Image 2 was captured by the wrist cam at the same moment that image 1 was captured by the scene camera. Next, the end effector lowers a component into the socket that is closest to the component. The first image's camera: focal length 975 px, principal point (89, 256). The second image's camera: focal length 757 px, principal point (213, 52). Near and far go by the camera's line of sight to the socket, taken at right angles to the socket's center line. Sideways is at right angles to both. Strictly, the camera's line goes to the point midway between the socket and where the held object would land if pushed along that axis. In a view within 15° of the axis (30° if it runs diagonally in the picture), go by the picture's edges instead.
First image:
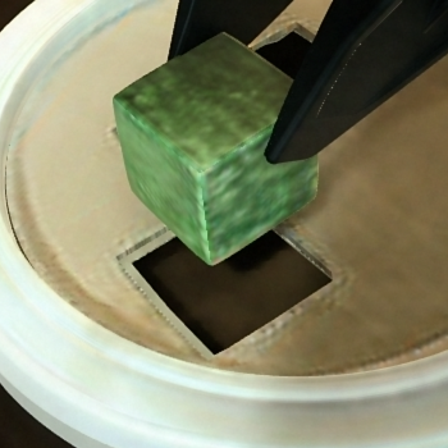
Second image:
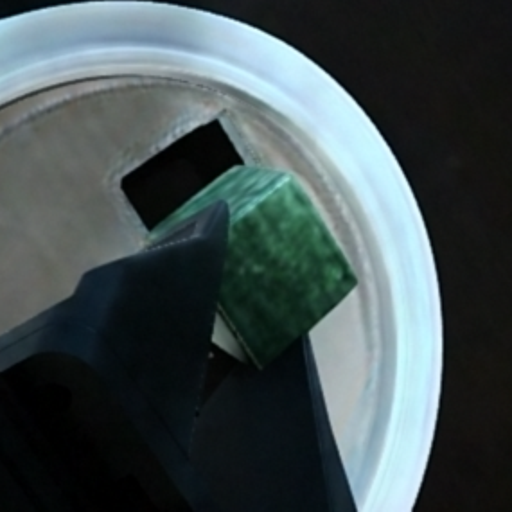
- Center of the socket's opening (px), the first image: (221, 268)
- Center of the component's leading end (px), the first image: (221, 195)
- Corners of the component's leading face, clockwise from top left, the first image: (128, 192), (231, 127), (320, 198), (211, 272)
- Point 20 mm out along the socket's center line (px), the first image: (213, 208)
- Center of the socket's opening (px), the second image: (208, 201)
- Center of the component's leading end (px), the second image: (221, 249)
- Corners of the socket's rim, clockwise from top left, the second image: (115, 181), (224, 104), (292, 220), (191, 302)
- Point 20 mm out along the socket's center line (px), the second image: (241, 211)
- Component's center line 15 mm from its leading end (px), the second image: (248, 259)
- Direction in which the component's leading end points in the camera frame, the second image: [-0.38, 0.09, 0.92]
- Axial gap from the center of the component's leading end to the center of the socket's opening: 13 mm
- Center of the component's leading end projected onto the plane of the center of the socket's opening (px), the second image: (201, 240)
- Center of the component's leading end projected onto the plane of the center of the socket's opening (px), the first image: (226, 233)
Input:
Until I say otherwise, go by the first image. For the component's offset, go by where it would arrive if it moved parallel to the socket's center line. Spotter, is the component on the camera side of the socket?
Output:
No
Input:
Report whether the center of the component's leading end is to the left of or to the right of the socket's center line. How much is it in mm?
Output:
2 mm right
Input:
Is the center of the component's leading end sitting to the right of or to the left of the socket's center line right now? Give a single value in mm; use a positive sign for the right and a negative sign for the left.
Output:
2
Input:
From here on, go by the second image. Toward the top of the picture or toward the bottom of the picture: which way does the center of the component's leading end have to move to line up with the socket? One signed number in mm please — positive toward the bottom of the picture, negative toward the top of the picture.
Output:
-10
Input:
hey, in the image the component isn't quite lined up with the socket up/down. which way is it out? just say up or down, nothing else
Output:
down
